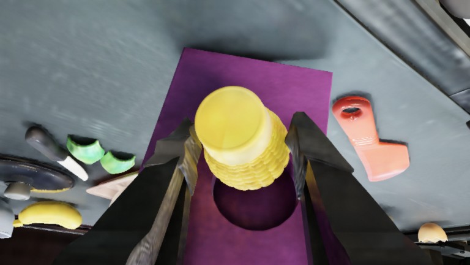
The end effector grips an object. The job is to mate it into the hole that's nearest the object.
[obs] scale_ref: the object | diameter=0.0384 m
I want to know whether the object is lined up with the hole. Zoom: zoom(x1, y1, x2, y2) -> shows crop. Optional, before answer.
zoom(90, 25, 330, 265)
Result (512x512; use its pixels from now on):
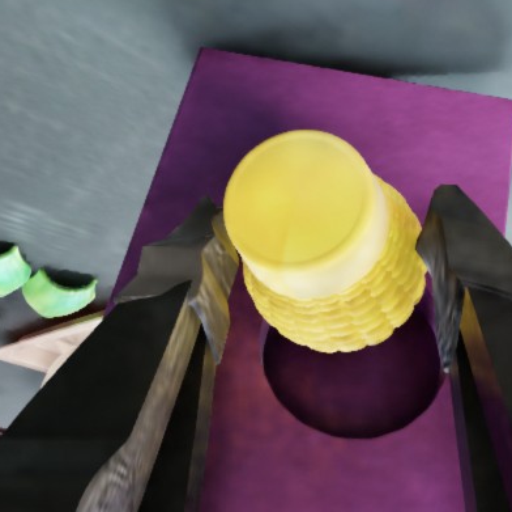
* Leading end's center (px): (340, 266)
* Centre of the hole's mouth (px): (354, 340)
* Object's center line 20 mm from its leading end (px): (320, 235)
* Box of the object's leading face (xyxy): [258, 187, 426, 353]
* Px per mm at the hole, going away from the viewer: 4.5
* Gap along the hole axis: 6.1 mm
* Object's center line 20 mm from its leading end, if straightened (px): (344, 225)
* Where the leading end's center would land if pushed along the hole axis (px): (339, 277)
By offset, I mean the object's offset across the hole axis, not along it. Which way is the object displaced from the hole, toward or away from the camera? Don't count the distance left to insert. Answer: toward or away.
away
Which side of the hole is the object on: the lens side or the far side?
the far side
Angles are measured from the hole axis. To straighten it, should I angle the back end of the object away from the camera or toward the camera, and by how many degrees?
Away from the camera, 8 degrees
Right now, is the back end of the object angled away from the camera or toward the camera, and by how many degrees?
Toward the camera, 8 degrees
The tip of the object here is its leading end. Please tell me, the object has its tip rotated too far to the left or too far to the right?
Too far to the right.
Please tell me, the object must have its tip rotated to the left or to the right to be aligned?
To the left.
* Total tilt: 14°
